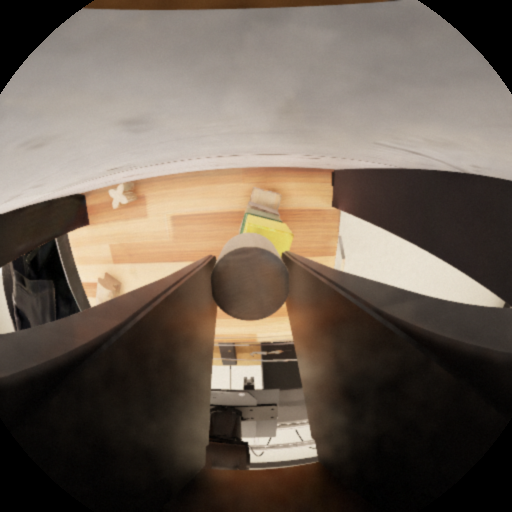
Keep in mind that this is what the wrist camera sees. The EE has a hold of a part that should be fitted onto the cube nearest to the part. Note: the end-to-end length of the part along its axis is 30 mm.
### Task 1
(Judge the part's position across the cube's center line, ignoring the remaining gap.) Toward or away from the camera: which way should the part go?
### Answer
Away from the camera
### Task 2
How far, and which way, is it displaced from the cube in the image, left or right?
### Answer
8.6 mm left
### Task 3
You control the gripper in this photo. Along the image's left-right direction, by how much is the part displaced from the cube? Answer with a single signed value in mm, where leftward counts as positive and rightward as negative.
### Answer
+8.6 mm
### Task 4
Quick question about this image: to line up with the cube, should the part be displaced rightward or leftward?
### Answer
It should be displaced rightward.
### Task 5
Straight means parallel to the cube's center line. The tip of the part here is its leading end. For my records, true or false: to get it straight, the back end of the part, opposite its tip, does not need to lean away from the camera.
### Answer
False
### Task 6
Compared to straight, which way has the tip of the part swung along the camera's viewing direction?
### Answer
Away from the camera
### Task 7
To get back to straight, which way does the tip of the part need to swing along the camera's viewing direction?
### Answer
Toward the camera
